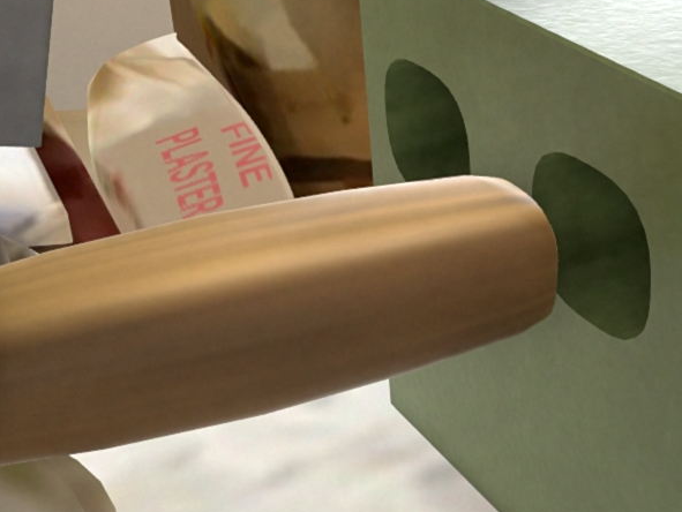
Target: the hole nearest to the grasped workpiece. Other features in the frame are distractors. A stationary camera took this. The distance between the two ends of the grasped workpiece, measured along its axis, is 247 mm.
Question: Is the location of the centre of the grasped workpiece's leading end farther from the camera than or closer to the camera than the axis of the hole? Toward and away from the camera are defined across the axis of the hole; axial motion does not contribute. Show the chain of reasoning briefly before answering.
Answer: Leading end at (525,246), hole at (588,245)
Gap along the axis ≈ 11.4 mm
Pushed straight in, it lands at (588,226)
Its miss has a component of 6.6 px closer to the camera
Scale that way ≈ 3.37 px/mm
Offset = 6.6 / 3.37 = 2.0 mm
Final answer: closer

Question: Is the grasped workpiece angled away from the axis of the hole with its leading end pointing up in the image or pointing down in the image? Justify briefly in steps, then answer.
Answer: Leading end at (525,246)
50 mm back along its center line: (192,322)
If it were straight, that would be at (198,347)
The difference has a component of 25.8 px up in the image
At about 7.73 px/mm, that's 25.8 / 7.73 = 3.3 mm
Its tail end leans asin(3.3 / 50) = 4° that way, so its leading end points down in the image
Final answer: down

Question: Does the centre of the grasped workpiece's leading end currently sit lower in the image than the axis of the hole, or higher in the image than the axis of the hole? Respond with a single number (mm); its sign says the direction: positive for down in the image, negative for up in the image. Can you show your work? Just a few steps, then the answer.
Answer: Leading end at (525,246), hole at (588,245)
Gap along the axis ≈ 11.4 mm
Pushed straight in, it lands at (588,226)
Its miss has a component of 17.7 px up in the image
Scale that way ≈ 6.61 px/mm
Offset = 17.7 / 6.61 = 2.7 mm
Final answer: -2.7

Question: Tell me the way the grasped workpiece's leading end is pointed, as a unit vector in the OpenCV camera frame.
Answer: [0.86, -0.20, 0.47]
